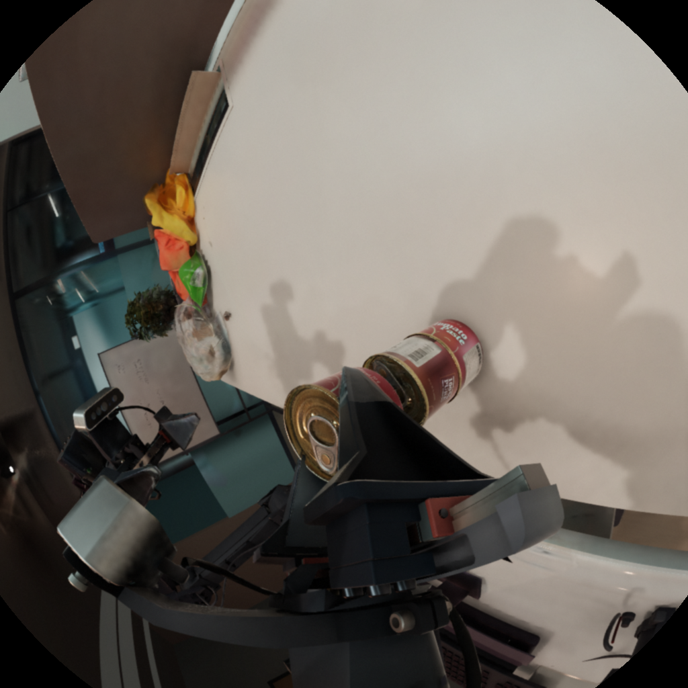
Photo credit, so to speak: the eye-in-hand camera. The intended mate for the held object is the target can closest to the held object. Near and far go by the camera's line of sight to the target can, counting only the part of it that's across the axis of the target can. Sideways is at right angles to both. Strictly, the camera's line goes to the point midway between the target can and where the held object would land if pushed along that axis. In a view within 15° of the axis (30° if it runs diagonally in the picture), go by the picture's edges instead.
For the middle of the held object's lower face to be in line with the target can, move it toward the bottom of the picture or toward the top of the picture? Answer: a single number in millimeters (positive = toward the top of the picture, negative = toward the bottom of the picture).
-0.5

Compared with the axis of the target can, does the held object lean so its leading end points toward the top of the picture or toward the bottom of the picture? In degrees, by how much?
down, 1°

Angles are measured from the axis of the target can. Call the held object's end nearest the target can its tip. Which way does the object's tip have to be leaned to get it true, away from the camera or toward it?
Toward

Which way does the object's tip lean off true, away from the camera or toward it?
Away
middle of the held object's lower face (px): (367, 410)
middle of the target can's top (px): (390, 395)
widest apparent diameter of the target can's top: 88 px
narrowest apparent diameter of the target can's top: 53 px
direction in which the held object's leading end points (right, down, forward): [0.65, -0.20, 0.73]
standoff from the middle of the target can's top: 19.6 mm
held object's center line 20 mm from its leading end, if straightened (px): (340, 427)
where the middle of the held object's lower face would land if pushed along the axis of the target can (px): (390, 395)
